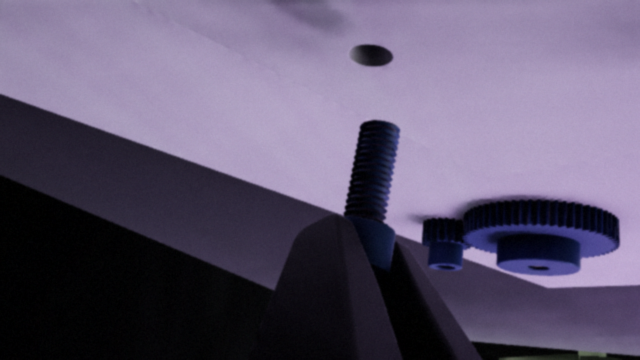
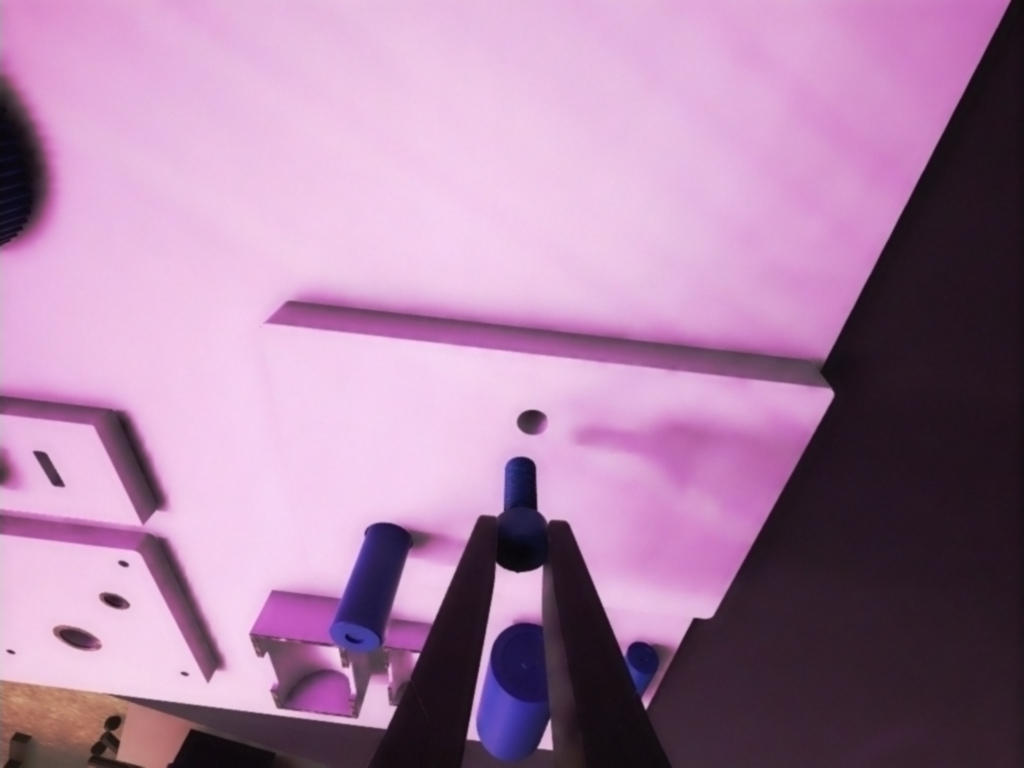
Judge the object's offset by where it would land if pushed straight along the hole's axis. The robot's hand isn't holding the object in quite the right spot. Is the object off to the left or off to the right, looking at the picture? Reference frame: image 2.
It's off to the left.
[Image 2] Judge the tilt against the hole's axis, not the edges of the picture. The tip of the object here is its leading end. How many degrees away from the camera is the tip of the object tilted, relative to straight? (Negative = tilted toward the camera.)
2°
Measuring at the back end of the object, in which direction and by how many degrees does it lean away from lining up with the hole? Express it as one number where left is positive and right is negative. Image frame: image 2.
-4°
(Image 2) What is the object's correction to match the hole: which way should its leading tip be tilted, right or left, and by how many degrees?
Right, 4 degrees
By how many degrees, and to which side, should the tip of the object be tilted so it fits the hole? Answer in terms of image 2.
4° to the right
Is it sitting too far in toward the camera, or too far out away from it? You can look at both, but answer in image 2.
Too far out away from it
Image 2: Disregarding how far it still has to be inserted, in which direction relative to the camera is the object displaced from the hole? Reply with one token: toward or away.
away
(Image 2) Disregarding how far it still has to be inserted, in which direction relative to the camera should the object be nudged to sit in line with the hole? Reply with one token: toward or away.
toward
